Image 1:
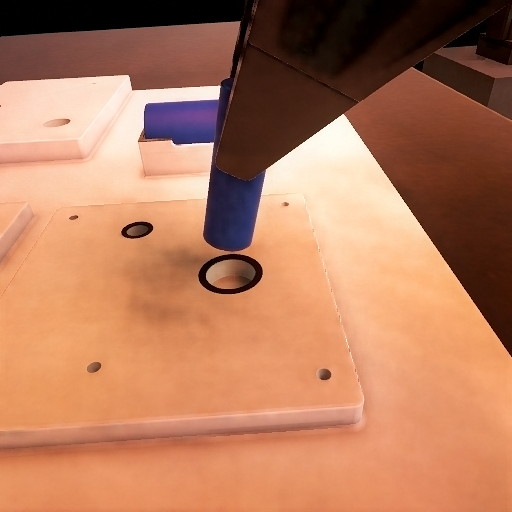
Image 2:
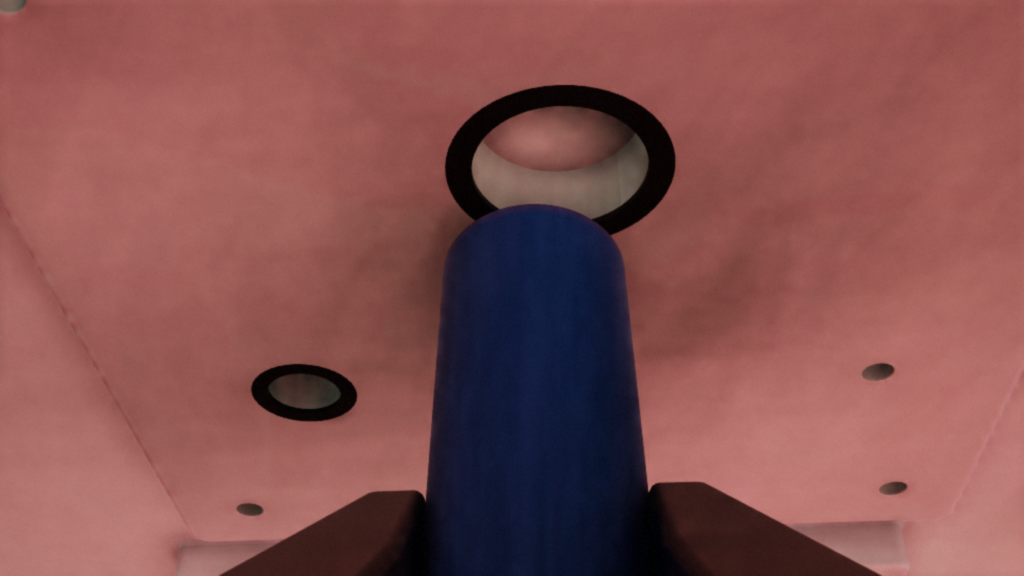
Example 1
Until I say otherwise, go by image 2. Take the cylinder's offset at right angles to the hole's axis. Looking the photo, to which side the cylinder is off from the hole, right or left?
Left
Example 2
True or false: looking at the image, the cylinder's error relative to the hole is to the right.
False
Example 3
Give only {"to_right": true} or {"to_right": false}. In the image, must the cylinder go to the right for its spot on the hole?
{"to_right": true}
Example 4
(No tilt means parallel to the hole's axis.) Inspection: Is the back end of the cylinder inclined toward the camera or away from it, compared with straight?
The back end is inclined 12.0° toward the camera.
